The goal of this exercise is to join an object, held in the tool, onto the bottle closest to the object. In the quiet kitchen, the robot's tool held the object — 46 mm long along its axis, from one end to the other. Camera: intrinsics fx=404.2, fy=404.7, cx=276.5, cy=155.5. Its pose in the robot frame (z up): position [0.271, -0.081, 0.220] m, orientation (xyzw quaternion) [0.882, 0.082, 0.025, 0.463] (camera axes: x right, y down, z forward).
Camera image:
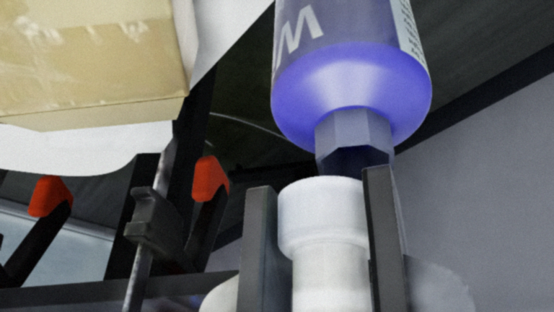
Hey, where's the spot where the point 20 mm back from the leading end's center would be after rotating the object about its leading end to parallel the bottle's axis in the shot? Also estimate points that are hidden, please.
(330, 267)
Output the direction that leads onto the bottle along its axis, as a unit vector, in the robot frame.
[0.00, 0.00, -1.00]
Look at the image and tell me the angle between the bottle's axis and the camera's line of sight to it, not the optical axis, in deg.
56.8
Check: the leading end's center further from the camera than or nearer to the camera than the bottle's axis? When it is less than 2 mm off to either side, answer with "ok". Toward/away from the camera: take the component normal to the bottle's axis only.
further
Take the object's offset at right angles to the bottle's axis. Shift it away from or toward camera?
Toward
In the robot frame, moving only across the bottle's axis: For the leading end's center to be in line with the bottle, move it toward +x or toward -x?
+x
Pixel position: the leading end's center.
(327, 199)
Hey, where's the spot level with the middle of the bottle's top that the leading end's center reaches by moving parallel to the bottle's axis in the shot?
(326, 174)
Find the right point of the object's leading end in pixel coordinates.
(378, 197)
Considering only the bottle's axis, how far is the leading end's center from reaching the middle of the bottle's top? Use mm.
8.6 mm
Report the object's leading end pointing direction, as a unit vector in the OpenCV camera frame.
[0.03, -0.84, 0.54]
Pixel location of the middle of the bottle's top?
(355, 165)
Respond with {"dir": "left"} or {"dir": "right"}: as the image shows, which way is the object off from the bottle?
{"dir": "left"}
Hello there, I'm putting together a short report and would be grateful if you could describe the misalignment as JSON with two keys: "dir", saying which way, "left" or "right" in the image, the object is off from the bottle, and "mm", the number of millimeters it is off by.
{"dir": "left", "mm": 8.5}
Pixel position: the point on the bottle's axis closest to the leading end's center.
(357, 191)
